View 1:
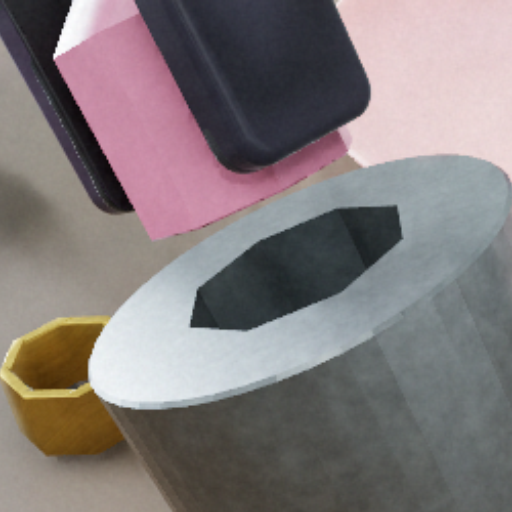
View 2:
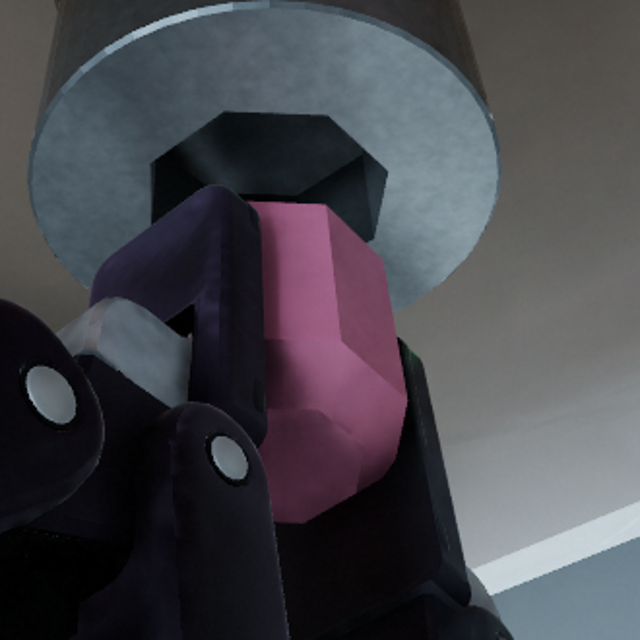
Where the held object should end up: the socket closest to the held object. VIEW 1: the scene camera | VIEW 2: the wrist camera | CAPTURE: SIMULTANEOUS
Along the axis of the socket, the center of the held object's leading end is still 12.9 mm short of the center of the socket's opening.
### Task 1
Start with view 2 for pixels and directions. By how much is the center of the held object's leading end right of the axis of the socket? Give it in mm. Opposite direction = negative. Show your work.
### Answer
Leading end at [271, 289], socket at [267, 202]
Gap along the axis ≈ 12.9 mm
Pushed straight in, it lands at [268, 218]
Its miss has a component of 0.1 px right
Scale that way ≈ 7.23 px/mm
Offset = 0.1 / 7.23 = 0.0 mm
=> 0.0
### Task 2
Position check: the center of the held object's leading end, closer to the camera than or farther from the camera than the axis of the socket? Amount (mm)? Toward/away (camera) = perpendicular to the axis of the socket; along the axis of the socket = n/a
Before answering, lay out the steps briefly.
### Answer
View 2: leading end at [271, 289], socket at [267, 202]
View 1: leading end at [255, 190], socket at [295, 264]
Let g be the gap along the axis, d the offset away from view 2's camera, and s the offset to the right in view 2
s ≈ 0.0 mm
In view 2 it looks 11.3 mm out along the axis: 0.7 g + 0.71 d = 11.3
In view 1 it looks 11.0 mm out along the axis: 0.94 g - 0.34 d - 0.03 s = 11.0
Solving: g = 12.9 mm, d = 3.2 mm
=> 3.2 mm farther
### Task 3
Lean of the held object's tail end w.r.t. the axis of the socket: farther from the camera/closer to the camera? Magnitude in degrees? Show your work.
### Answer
If it were straight, the held object would be seen about 50° from end-on
It's seen about 40° from end-on
Its tail end leans 50 - 40 = 10° closer to the camera, so its leading end points farther from the camera
=> 10° closer
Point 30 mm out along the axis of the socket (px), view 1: [194, 65]
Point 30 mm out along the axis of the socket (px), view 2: [275, 383]
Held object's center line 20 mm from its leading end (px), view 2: [274, 400]
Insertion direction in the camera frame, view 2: [-0.05, -0.71, 0.70]
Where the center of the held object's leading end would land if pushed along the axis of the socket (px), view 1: [297, 272]
